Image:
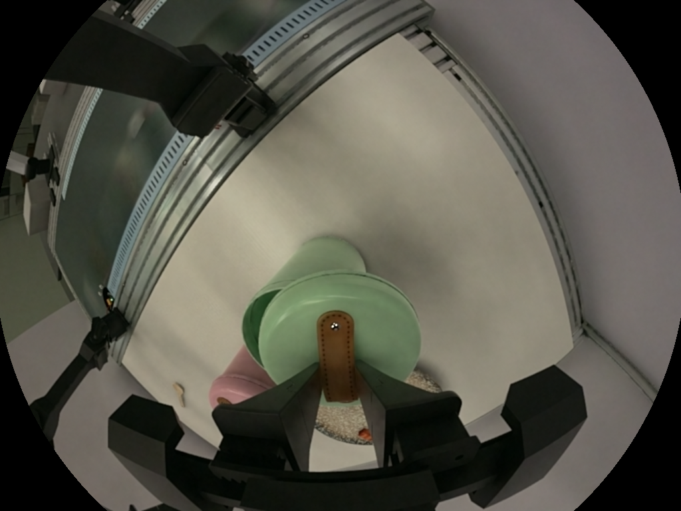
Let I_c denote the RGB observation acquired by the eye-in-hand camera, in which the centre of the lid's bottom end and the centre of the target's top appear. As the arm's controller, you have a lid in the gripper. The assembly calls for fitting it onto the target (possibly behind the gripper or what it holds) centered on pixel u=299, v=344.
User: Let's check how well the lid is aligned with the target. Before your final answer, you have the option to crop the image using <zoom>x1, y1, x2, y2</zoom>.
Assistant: <zoom>210, 130, 540, 460</zoom>
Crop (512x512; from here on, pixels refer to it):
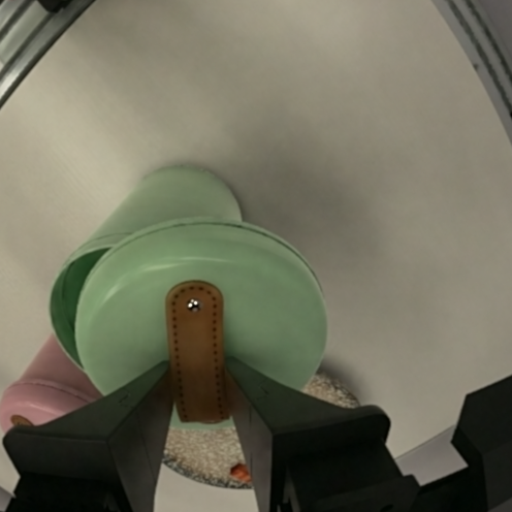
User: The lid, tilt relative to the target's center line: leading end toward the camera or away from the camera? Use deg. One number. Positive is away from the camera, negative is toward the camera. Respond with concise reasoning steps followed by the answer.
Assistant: If it were straight, the lid would be seen about 39° from end-on
It's seen about 40° from end-on
Its back end leans 40 - 39 = 1° away from the camera, so its leading end points toward the camera
Answer: -1
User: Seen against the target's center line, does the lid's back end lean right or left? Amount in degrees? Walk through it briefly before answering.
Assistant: Leading end at (201, 330)
30 mm back along its center line: (204, 378)
If it were straight, that would be at (194, 376)
The difference has a component of 10.3 px right
At about 2.56 px/mm, that's 10.3 / 2.56 = 4.0 mm
Its back end leans asin(4.0 / 30) = 8° that way, so its leading end points left
Answer: Right, 8°
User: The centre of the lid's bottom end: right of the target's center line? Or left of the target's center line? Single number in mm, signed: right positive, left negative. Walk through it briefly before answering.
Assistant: Leading end at (201, 330), target at (138, 333)
Gap along the axis ≈ 13.8 mm
Pushed straight on, it lands at (204, 312)
Its miss has a component of 58.5 px right
Scale that way ≈ 2.0 px/mm
Offset = 58.5 / 2.0 = 29.2 mm
Answer: 29.2
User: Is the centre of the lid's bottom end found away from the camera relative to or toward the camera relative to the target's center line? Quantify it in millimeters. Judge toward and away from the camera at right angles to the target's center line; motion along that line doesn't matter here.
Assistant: Toward, 24.7 mm
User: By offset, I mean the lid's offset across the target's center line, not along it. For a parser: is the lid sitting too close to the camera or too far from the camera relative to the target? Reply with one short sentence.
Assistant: It is too close to the camera.
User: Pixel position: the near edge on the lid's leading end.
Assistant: (238, 220)
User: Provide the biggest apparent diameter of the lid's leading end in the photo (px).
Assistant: 243 px
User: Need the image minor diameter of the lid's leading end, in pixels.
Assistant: 188 px
